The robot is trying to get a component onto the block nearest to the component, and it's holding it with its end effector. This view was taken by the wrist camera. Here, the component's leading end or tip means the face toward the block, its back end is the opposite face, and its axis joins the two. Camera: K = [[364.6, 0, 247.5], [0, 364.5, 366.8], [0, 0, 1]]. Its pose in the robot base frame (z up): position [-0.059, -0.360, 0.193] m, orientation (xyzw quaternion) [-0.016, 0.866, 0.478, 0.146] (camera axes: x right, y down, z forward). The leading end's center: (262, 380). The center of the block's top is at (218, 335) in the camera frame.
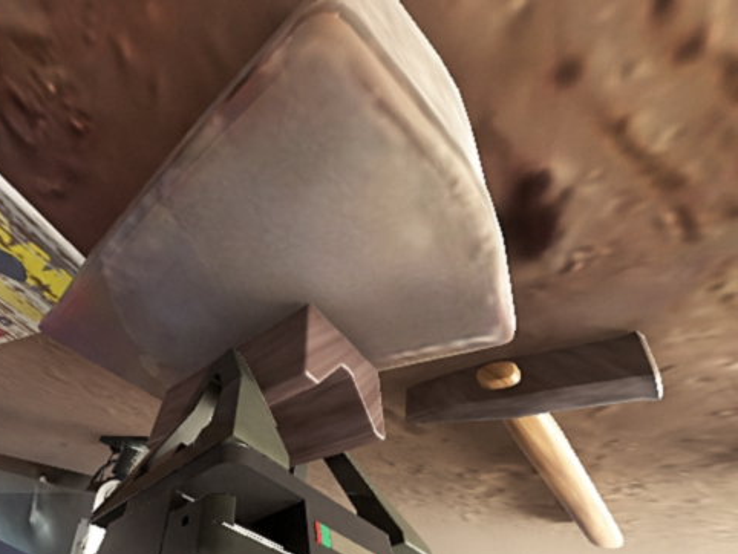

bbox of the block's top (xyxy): [47, 36, 508, 418]
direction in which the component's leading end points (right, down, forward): [0.15, -0.74, 0.65]
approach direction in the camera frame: [0.27, -0.82, 0.50]
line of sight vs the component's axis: 51 degrees
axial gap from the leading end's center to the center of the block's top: 11 mm
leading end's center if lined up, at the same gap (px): (211, 353)

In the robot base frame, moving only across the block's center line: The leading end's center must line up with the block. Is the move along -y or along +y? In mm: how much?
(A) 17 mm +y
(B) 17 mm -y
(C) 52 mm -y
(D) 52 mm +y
B

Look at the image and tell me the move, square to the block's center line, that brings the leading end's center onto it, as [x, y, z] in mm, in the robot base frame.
[24.4, -16.6, 0.0]

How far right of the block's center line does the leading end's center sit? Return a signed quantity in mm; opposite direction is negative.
28

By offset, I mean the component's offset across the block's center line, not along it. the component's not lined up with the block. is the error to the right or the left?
to the right

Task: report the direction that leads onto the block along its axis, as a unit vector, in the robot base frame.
[0.00, 0.00, -1.00]

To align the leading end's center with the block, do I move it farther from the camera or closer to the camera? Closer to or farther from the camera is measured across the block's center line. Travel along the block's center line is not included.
closer

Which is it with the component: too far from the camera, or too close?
Too far from the camera, 8 mm.

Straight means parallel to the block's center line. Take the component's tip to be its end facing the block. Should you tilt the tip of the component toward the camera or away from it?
toward

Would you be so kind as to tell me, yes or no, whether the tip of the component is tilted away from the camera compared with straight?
Yes

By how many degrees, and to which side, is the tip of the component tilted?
5° to the left

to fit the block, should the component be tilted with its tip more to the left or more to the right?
right
